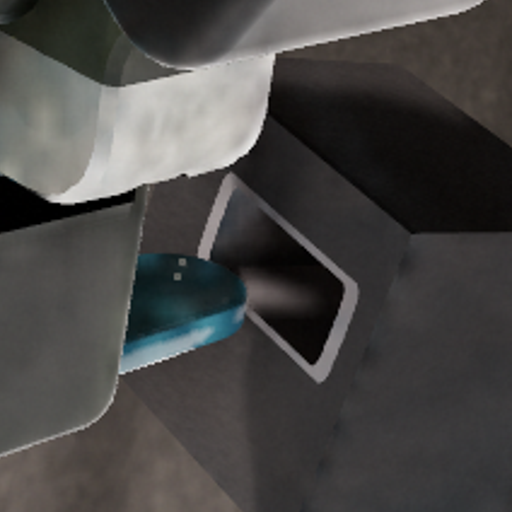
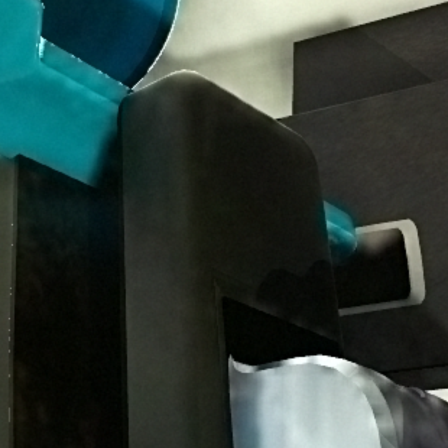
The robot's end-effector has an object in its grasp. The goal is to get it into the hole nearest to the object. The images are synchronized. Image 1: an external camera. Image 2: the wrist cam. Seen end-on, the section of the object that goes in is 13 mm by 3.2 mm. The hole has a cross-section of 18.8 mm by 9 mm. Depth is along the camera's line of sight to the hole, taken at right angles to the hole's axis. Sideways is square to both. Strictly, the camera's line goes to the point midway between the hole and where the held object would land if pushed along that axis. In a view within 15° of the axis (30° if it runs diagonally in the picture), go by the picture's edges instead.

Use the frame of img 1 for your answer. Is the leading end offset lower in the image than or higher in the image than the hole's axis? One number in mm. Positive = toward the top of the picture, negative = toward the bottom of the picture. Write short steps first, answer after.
Leading end at x=225, y=281, hole at x=273, y=275
Gap along the axis ≈ 4.5 mm
Pushed straight in, it lands at x=263, y=280
Its miss has a component of 4.9 px toward the bottom of the picture
Scale that way ≈ 10.71 px/mm
Offset = 4.9 / 10.71 = 0.5 mm
=> -0.5

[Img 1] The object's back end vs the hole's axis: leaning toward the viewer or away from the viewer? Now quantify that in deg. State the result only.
Toward, 6°

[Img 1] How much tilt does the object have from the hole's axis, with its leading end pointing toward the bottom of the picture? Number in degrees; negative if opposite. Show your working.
Leading end at x=225, y=281
10 mm back along its center line: x=147, y=306
If it were straight, that would be at x=137, y=283
The difference has a component of 23.1 px toward the bottom of the picture
At about 11.19 px/mm, that's 23.1 / 11.19 = 2.1 mm
Its back end leans asin(2.1 / 10) = 12° that way, so its leading end points toward the top of the picture
=> -12

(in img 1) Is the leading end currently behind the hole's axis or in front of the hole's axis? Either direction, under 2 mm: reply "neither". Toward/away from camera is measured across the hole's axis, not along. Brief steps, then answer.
Img 1: leading end at x=225, y=281, hole at x=273, y=275
Img 2: leading end at x=329, y=256, hole at x=334, y=273
Let g be the gap along the axis, d the offset away from img 1's camera, and s the offset downward in img 1
s ≈ 0.5 mm
In img 1 it looks 4.5 mm out along the axis: 0.77 g + 0.64 d = 4.5
In img 2 it looks -1.6 mm across the axis (down is positive): -0.92 d - 0.39 s = -1.6
Solving: g = 4.6 mm, d = 1.5 mm
=> neither

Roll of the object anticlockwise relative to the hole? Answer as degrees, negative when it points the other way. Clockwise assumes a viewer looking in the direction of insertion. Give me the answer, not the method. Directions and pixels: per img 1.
+7

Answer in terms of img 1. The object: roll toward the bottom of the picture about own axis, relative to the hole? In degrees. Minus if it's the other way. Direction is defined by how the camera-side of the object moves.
-7

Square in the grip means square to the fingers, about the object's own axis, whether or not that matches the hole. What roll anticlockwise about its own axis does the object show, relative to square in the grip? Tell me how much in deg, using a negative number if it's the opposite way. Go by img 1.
+2

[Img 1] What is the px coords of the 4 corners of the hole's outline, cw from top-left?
x=233, y=184, x=348, y=286, x=315, y=371, x=205, y=264

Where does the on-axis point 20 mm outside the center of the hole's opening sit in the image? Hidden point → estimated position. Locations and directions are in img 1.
x=96, y=279

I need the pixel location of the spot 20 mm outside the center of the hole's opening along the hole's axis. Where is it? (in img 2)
x=273, y=242

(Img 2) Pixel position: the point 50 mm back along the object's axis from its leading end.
x=20, y=100

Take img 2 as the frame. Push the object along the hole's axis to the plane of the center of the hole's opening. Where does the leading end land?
x=341, y=262

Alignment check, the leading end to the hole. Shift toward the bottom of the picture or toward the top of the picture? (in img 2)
Down
